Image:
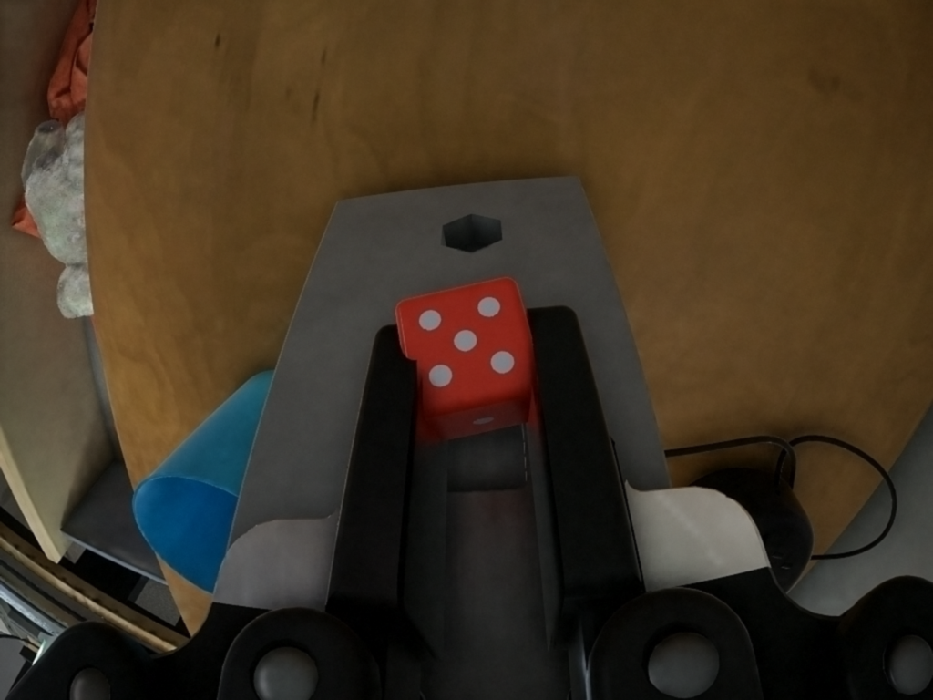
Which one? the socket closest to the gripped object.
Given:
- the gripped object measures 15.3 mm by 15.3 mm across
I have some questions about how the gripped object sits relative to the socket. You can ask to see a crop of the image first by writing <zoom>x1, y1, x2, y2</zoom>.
<zoom>330, 230, 640, 540</zoom>
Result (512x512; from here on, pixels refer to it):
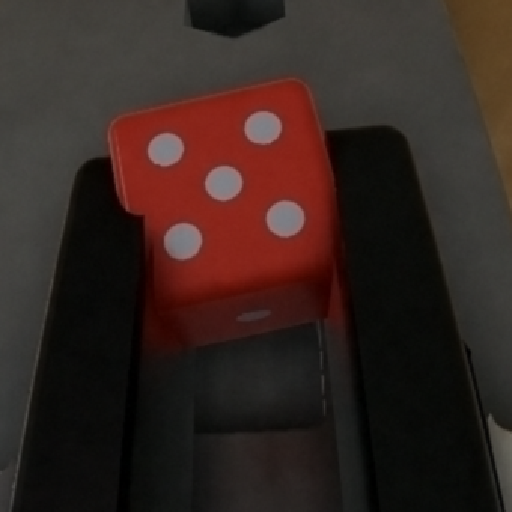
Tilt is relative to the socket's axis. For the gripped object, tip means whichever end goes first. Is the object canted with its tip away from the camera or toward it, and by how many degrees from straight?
Tip away from the camera, 19.5°
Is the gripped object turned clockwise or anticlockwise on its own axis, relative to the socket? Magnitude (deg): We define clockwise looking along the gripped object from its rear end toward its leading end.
9.6° anticlockwise
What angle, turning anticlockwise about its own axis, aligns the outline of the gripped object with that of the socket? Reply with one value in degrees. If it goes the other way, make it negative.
-9.6
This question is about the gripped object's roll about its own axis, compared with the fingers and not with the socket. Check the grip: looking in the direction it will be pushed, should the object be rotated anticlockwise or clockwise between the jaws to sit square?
It should be rotated clockwise between the jaws.
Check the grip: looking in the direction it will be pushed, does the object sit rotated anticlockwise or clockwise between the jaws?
It sits rotated anticlockwise between the jaws.
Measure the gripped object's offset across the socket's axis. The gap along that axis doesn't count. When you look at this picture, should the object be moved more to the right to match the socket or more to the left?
left
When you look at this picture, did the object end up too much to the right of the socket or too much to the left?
right
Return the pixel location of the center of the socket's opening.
(234, 354)
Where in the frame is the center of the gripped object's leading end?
(241, 252)
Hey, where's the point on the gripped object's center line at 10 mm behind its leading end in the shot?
(230, 210)
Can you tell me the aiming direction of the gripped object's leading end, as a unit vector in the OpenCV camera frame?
[0.09, 0.37, 0.92]
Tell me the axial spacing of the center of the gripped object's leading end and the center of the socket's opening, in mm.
16.5
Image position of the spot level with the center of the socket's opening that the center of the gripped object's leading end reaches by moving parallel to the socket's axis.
(257, 350)
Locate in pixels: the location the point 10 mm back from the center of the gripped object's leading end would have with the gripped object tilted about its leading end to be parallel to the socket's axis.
(227, 173)
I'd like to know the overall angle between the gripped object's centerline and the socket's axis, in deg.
19.6
